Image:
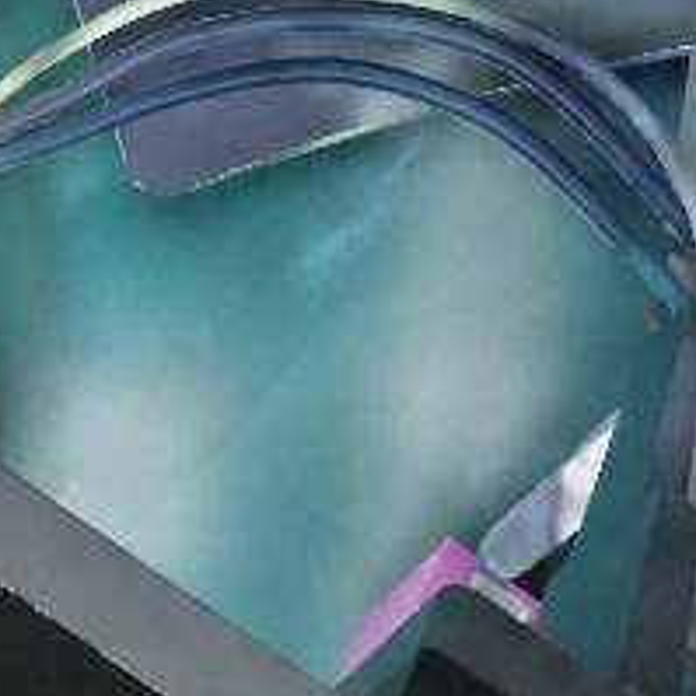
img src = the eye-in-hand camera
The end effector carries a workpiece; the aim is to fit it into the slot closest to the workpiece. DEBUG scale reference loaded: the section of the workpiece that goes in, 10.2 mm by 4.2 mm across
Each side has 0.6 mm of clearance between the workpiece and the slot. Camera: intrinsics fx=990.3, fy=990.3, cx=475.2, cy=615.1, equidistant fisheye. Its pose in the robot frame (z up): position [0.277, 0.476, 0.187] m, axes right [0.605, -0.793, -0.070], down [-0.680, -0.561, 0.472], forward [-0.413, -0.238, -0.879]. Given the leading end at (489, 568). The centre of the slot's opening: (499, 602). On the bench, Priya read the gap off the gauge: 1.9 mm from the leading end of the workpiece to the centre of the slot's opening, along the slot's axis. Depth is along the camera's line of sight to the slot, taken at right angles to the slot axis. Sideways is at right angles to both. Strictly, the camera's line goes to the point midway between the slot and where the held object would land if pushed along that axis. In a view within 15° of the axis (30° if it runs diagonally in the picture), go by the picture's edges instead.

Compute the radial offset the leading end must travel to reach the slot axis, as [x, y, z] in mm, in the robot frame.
[-1.6, -5.2, 3.6]
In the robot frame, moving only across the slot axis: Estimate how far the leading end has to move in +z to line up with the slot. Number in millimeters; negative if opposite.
4
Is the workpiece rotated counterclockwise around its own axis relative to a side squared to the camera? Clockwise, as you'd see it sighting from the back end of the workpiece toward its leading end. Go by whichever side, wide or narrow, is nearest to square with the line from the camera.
Yes
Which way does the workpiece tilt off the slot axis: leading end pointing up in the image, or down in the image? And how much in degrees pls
0 degrees
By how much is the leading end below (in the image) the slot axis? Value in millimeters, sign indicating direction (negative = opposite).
-6
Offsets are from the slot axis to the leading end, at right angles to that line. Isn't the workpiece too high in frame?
Yes
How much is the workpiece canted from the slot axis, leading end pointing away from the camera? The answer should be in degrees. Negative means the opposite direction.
-2
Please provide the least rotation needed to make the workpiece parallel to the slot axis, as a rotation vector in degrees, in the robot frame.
[0, -2, 0]
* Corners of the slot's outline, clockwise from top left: (480, 575), (526, 609), (519, 629), (471, 595)
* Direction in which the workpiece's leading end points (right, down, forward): [-0.54, 0.45, 0.71]
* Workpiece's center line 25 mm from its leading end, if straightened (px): (566, 500)
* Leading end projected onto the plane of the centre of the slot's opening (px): (484, 572)
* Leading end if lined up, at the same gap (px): (505, 597)
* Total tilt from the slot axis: 2 degrees
